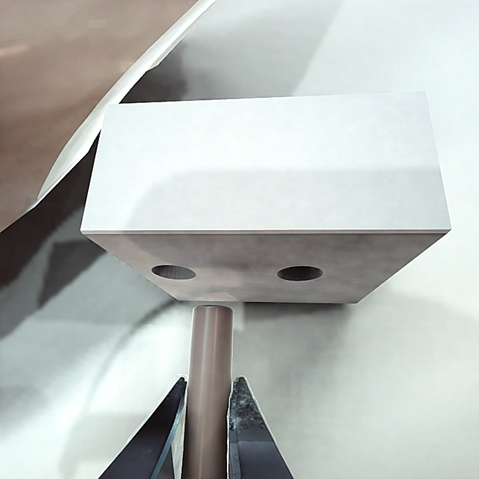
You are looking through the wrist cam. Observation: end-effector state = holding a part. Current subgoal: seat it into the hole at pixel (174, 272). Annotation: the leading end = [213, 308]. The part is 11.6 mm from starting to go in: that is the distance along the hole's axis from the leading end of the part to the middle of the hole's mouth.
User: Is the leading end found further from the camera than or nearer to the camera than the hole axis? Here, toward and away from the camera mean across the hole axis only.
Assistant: nearer

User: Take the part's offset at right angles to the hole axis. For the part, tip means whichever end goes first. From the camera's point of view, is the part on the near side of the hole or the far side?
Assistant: The near side.
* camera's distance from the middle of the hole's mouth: 11.3 cm
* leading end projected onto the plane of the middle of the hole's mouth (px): [215, 270]
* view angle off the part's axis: 81°
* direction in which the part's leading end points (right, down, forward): [0.02, -0.94, 0.34]
